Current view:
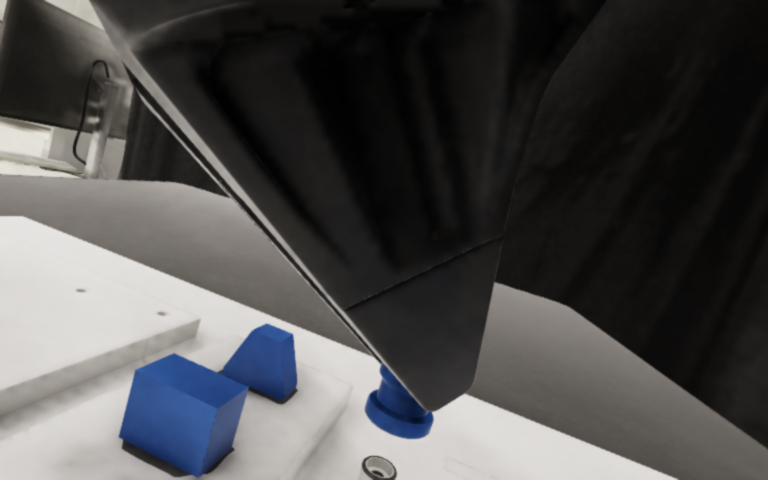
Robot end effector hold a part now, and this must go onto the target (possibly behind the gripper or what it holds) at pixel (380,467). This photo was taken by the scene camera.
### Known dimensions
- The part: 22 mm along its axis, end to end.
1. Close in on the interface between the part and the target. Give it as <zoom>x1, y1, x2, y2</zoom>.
<zoom>310, 350, 440, 480</zoom>
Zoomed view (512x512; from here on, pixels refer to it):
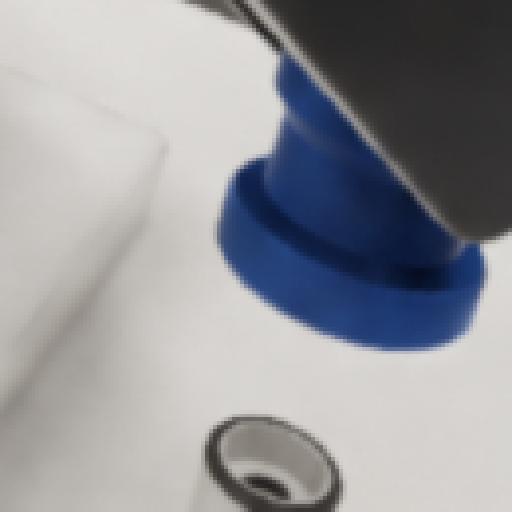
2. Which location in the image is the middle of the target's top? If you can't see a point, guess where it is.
[276, 461]
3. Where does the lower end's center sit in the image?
[341, 275]
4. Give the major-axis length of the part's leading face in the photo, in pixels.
274
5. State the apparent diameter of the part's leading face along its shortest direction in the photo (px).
121
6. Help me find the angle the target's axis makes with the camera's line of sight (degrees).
56.5
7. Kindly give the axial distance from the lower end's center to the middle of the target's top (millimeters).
16
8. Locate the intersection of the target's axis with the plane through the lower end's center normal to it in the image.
[360, 211]
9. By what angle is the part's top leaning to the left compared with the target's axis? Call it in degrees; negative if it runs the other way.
0.8
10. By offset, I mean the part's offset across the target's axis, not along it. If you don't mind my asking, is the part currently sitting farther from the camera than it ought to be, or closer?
closer
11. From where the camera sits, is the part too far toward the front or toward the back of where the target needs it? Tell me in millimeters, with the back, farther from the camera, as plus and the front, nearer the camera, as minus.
-8 mm
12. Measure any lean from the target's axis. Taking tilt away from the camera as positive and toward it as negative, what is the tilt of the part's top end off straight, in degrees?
+3.3°
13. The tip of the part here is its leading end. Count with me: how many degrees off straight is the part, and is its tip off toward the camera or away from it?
3.3 degrees, toward the camera.
